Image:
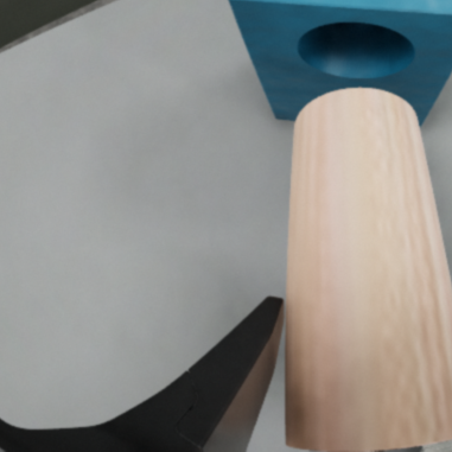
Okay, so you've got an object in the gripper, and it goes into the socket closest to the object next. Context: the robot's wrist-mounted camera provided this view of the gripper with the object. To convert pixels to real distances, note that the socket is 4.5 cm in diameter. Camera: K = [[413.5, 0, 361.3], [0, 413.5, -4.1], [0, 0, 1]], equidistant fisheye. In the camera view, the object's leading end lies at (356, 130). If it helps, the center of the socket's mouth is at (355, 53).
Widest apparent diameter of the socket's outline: 118 px
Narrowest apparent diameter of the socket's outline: 56 px
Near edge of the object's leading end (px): (356, 86)
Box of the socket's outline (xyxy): [297, 22, 415, 78]
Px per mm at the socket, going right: 2.6
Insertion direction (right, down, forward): [0.05, -0.81, 0.59]
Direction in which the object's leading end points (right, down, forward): [-0.06, -0.53, 0.85]
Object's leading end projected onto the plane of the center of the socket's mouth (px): (360, 55)
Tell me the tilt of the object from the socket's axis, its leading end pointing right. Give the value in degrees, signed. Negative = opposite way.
-6
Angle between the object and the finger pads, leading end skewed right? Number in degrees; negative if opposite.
-8
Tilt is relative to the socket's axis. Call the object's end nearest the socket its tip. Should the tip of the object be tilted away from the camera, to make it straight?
No
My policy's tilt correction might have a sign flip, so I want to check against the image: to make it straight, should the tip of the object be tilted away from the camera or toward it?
The tip should be tilted toward the camera.
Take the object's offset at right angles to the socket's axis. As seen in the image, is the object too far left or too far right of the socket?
Too far right
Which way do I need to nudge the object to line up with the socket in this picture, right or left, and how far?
Left, 2 mm
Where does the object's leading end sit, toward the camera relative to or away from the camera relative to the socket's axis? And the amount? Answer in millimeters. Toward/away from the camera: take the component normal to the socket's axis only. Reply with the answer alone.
Away, 1 mm
